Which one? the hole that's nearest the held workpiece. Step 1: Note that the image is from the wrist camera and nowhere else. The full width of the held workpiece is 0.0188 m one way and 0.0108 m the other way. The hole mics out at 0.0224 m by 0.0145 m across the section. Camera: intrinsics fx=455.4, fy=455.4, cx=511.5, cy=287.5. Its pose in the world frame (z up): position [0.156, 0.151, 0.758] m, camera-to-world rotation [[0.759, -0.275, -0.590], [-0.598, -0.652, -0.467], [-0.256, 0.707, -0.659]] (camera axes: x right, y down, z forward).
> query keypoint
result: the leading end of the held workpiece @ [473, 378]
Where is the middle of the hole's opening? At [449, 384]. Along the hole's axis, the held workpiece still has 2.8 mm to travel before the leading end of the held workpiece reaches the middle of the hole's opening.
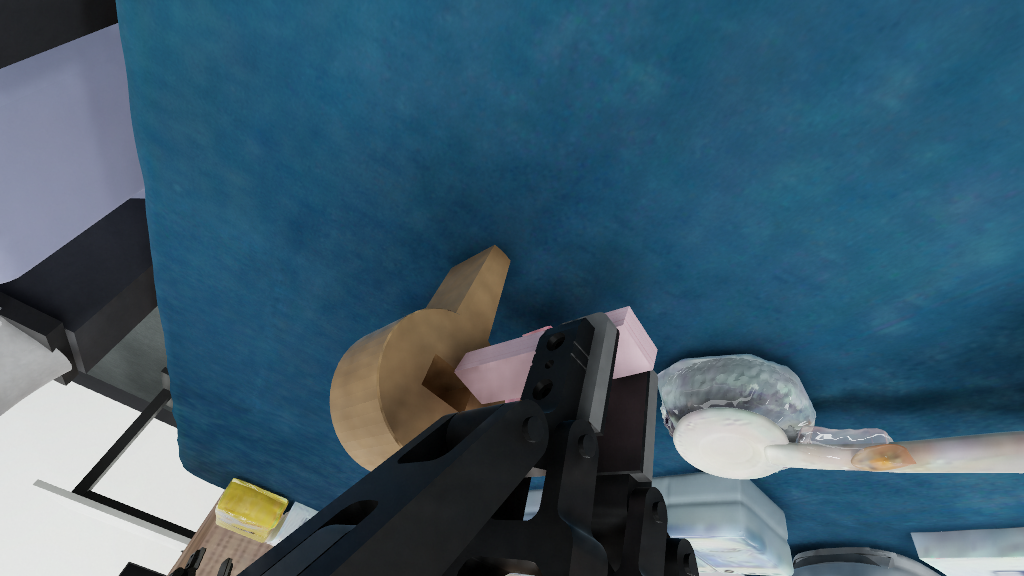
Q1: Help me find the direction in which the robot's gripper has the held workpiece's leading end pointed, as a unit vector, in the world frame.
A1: [-1.00, -0.04, -0.03]

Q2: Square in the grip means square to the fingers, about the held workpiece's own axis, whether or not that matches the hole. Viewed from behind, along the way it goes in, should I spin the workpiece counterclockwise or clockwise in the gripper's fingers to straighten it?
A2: counterclockwise

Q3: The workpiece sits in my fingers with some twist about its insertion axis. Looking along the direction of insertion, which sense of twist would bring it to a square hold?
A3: Counterclockwise

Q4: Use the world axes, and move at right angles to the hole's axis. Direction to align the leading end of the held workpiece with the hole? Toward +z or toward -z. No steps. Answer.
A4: +z

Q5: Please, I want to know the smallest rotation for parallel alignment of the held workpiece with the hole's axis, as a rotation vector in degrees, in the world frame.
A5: [0, 1, 2]

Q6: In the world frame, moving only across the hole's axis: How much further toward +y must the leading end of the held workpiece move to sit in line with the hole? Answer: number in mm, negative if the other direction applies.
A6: 8.1

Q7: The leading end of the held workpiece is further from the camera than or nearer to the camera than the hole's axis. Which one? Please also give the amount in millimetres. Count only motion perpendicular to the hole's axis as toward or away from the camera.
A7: 11.0 mm further

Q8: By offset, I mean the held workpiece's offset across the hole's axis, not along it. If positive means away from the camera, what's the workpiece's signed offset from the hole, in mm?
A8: +11.0 mm

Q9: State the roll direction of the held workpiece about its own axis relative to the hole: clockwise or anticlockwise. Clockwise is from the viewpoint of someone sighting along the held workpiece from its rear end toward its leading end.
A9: Clockwise

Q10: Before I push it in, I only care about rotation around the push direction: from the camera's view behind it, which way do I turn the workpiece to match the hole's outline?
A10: Counterclockwise

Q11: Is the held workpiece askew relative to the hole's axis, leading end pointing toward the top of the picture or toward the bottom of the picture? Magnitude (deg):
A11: 2.1° up
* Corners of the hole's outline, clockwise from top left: [435, 353], [474, 384], [463, 415], [421, 384]
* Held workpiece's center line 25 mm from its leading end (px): [519, 367]
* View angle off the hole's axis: 40.4°
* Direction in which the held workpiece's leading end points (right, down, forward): [-0.73, 0.28, 0.62]
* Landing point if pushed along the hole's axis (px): [469, 379]
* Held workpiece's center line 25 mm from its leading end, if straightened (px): [518, 365]
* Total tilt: 2.1°
